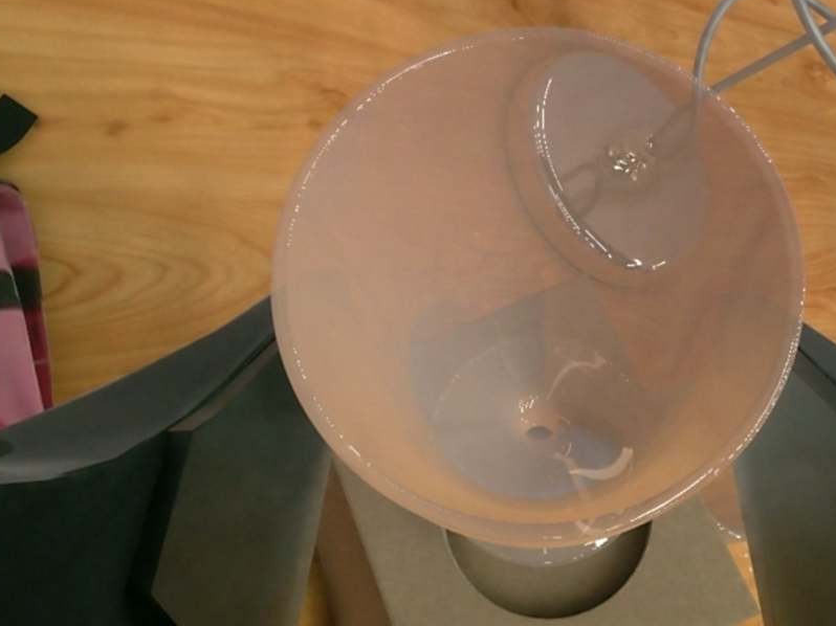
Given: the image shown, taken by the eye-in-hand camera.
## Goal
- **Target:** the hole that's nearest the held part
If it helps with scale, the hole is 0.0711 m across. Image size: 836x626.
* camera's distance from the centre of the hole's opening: 33.1 cm
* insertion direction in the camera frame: [0.08, 0.40, 0.92]
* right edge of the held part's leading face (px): (653, 445)
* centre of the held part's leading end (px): (539, 446)
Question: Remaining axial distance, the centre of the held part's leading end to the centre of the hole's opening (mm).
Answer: Hard to tell when looking along the axis: probably 26 to 60 mm. A side view would help.
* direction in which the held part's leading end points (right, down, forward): [0.07, 0.31, 0.95]
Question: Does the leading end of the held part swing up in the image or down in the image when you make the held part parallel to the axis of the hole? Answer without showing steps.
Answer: down
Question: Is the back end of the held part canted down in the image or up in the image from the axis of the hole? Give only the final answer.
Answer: down
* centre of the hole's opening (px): (545, 504)
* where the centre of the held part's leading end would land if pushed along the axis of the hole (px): (541, 462)
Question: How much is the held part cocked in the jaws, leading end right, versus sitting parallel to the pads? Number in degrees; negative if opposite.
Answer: 1
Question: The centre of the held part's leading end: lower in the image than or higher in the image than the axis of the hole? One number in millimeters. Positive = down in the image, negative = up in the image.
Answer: -14
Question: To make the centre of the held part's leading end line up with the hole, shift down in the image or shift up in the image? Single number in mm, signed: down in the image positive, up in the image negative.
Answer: 14
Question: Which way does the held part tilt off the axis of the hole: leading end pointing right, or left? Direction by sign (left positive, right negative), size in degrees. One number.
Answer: 1
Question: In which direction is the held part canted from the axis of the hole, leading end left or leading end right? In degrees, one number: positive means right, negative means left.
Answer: -1
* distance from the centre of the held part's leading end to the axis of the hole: 14 mm
